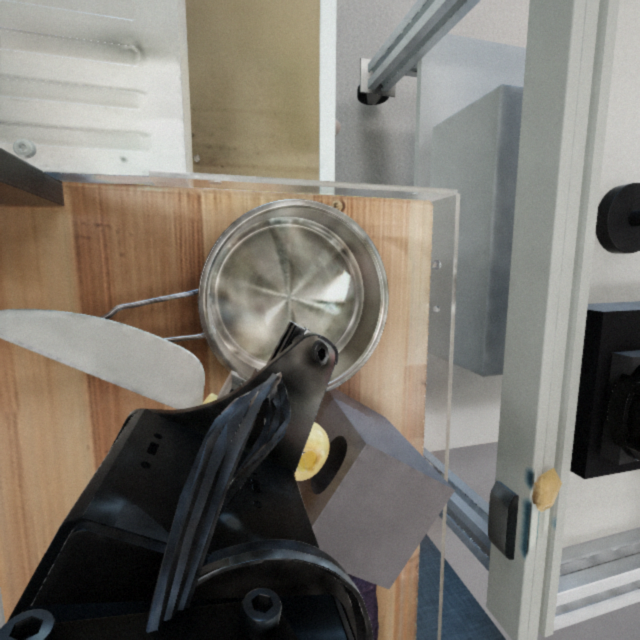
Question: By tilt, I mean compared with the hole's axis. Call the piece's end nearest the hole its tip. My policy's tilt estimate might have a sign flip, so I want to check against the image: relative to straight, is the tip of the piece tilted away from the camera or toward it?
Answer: The tip is tilted toward the camera.
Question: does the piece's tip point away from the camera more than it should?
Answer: no
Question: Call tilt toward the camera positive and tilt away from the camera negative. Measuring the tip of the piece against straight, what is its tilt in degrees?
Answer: +6.1°
